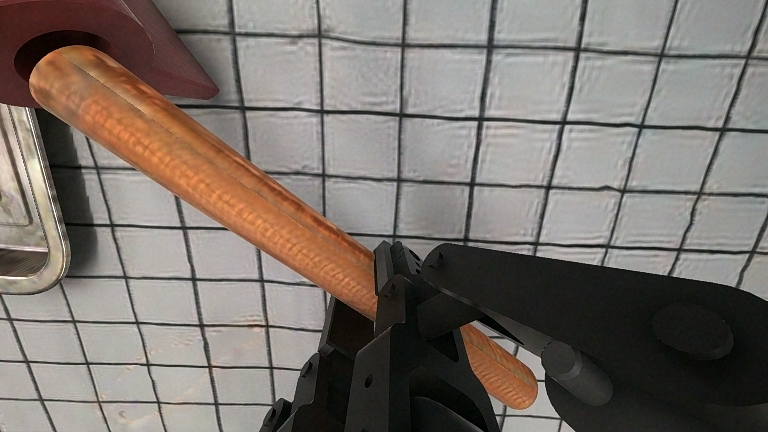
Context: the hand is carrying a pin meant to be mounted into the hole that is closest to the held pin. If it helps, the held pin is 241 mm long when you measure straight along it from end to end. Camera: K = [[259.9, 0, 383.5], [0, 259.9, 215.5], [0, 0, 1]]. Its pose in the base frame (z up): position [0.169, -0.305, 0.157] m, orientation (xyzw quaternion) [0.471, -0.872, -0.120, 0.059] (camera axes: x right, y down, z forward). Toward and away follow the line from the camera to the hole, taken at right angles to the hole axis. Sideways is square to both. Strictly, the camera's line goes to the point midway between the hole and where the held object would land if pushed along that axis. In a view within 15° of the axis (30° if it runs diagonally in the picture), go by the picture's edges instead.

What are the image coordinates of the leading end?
(71, 77)

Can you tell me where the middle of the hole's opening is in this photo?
(71, 63)

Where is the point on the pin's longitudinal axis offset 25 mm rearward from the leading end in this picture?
(151, 133)

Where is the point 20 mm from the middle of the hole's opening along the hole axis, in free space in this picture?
(118, 118)

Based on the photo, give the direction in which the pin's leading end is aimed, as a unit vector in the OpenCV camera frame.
[-0.74, -0.60, -0.31]

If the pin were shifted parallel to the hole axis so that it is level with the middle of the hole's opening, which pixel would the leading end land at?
(55, 59)

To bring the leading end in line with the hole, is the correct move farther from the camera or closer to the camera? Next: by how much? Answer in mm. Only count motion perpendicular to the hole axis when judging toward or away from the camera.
3.1 mm farther

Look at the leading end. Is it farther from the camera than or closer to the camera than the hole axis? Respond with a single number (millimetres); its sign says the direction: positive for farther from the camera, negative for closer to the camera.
-3.1

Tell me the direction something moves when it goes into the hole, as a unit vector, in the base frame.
[1.00, 0.00, 0.00]

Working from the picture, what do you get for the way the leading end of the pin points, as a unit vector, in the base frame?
[0.96, 0.25, 0.14]

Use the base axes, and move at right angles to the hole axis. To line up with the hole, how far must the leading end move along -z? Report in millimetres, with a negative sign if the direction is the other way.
4.1

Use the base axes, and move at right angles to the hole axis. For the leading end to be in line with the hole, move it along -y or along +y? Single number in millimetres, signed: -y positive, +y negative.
0.2

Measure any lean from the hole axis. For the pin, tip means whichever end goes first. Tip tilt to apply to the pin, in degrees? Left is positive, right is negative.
-17°

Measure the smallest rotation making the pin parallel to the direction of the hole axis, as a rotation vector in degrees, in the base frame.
[0, 8, -15]
